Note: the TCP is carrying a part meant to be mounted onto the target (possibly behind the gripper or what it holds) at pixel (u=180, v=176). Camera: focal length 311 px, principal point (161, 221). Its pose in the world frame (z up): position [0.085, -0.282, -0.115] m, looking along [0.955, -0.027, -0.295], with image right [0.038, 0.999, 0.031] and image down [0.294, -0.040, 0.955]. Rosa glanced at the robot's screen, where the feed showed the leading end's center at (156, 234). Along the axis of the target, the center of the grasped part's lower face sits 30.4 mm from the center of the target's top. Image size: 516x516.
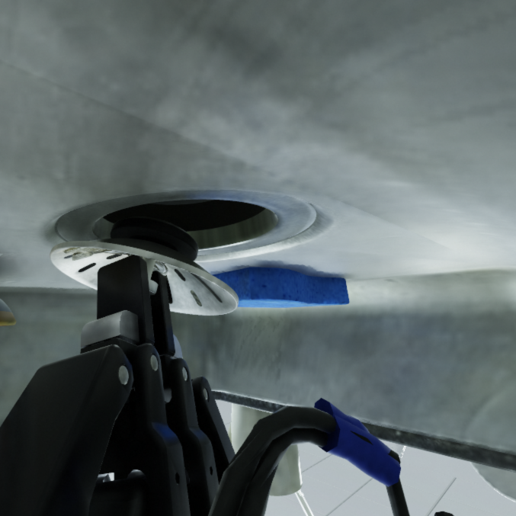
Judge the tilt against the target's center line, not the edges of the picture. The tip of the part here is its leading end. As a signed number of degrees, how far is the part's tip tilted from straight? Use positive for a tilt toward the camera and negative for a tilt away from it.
-10°
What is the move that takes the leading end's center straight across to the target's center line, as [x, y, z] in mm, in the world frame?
[1.3, 13.0, 0.0]
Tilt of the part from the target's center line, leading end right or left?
Right
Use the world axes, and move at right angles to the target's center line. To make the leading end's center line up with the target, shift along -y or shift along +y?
+y
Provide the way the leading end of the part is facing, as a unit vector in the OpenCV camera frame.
[0.24, -0.87, 0.43]
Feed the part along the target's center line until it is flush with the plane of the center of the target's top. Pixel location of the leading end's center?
(154, 176)
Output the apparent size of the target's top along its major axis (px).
169
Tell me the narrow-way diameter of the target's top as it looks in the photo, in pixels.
75
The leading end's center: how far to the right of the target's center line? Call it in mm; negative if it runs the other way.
-13.0
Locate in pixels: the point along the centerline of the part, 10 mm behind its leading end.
(151, 253)
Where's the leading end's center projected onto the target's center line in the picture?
(183, 233)
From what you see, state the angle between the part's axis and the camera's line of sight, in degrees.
67
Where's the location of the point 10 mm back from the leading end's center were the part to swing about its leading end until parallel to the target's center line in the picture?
(157, 255)
